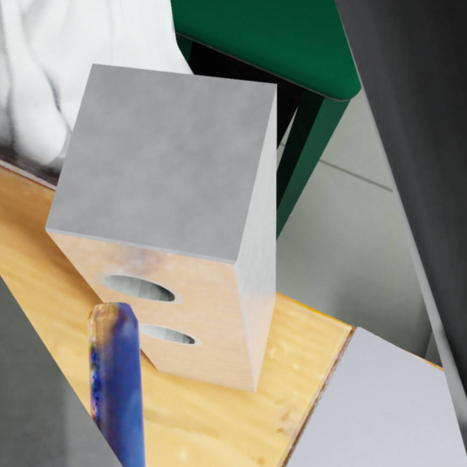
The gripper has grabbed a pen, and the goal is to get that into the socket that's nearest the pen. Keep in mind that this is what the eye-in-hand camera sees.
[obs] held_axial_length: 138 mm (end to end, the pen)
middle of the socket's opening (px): (139, 289)
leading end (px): (112, 304)
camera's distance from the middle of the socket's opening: 16.9 cm
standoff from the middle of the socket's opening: 5.1 mm
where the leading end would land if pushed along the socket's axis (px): (118, 284)
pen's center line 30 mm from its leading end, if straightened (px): (79, 430)
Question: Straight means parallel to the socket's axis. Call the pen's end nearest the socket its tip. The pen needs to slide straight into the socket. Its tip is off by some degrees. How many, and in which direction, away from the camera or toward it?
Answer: 4.8 degrees, toward the camera.
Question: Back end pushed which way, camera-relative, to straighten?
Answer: Toward the camera.
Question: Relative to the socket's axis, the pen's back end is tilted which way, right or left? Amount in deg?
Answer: right, 16.5°
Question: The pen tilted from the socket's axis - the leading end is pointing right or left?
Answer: left
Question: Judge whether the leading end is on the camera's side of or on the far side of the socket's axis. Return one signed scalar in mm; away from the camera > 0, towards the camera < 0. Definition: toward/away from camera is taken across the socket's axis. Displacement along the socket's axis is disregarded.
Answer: +0.5
